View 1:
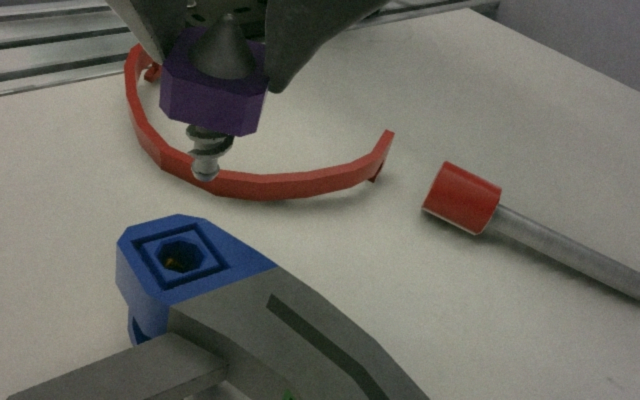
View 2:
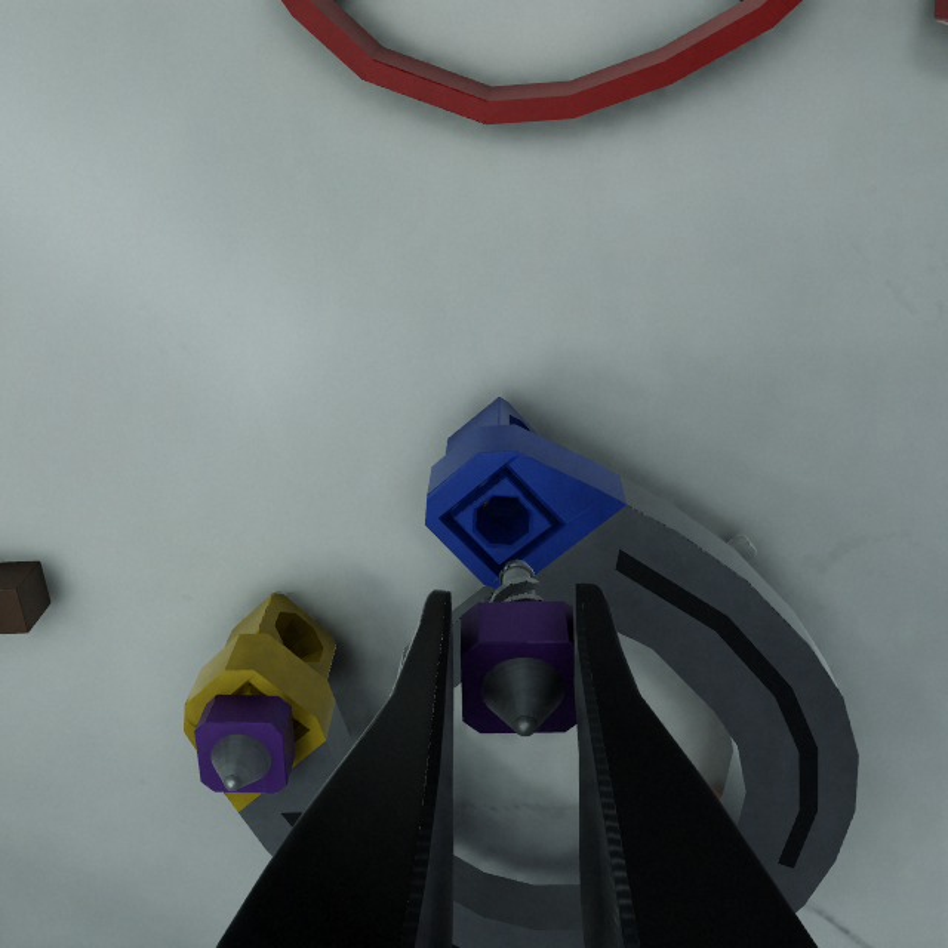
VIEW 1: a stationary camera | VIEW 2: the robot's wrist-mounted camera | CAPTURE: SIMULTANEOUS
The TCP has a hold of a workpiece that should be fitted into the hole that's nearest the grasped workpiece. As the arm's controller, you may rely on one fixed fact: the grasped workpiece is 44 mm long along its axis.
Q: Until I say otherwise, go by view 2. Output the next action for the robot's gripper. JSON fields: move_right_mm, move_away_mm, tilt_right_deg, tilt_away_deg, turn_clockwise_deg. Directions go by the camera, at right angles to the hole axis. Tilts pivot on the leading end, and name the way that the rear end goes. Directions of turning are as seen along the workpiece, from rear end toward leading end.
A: {"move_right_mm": -2.7, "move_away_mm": 2.7, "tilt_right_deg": -2, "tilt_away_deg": -7, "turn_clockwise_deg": 0}
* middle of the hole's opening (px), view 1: (181,254)
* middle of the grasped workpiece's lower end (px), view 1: (204,175)
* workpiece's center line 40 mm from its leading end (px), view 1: (226,34)
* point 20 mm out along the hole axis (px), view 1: (188,197)
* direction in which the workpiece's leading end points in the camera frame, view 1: [-0.25, 0.68, 0.69]
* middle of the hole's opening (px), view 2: (502,522)
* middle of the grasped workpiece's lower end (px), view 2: (516,569)
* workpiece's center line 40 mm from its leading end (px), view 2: (524,714)
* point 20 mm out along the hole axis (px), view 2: (502,566)
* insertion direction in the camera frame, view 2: [0.03, -0.41, 0.91]
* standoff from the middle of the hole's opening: 26.1 mm
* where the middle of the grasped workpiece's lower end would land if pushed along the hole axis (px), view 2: (515,511)
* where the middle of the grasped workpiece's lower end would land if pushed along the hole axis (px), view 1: (193,249)
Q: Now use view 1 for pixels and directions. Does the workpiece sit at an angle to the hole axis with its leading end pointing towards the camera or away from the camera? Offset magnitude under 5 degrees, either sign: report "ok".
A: away
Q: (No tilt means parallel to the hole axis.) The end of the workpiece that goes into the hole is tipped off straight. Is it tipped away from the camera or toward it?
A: away
